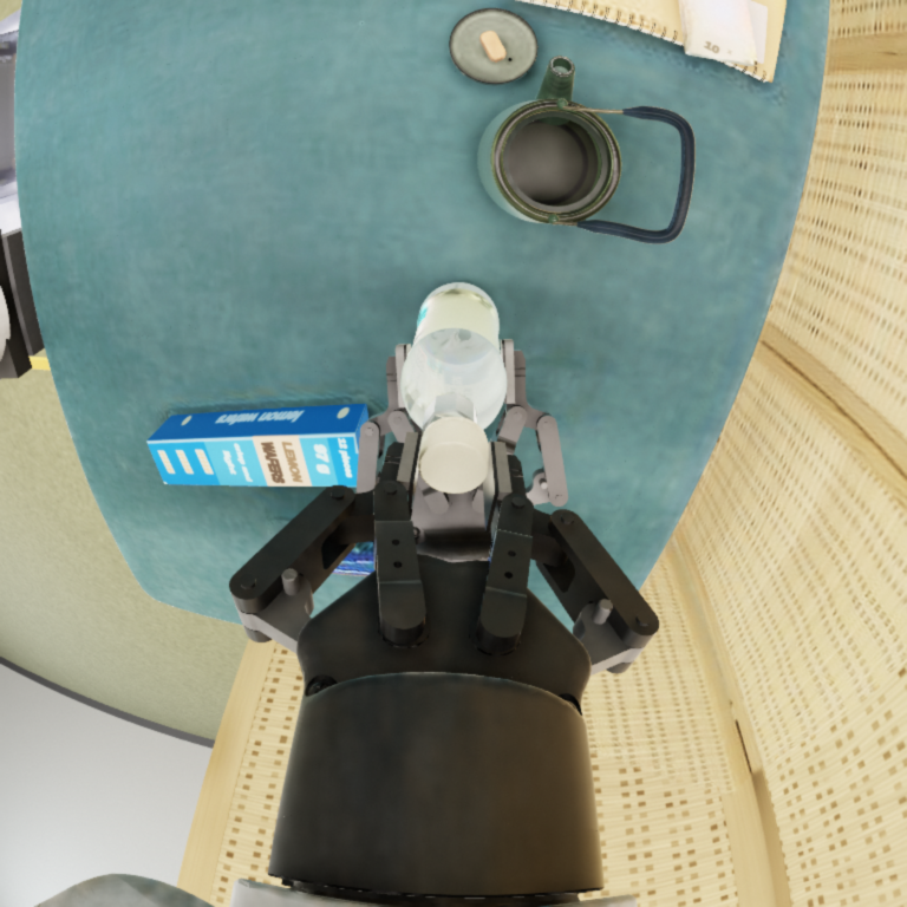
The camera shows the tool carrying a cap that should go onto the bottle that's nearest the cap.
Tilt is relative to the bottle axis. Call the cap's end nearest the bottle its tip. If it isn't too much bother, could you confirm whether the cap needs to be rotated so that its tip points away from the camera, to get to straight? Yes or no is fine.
Yes
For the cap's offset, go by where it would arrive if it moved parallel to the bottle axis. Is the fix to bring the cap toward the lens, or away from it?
Toward the lens, 3.5 mm.
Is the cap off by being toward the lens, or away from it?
Away from the lens, 3.5 mm.
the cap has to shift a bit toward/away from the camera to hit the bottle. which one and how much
toward, 3.5 mm
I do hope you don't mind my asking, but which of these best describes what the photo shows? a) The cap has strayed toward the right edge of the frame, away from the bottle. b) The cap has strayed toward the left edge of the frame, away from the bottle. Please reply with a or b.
a
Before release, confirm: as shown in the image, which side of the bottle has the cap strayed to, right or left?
Right
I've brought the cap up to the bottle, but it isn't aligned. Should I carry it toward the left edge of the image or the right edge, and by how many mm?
The left edge, 2.5 mm
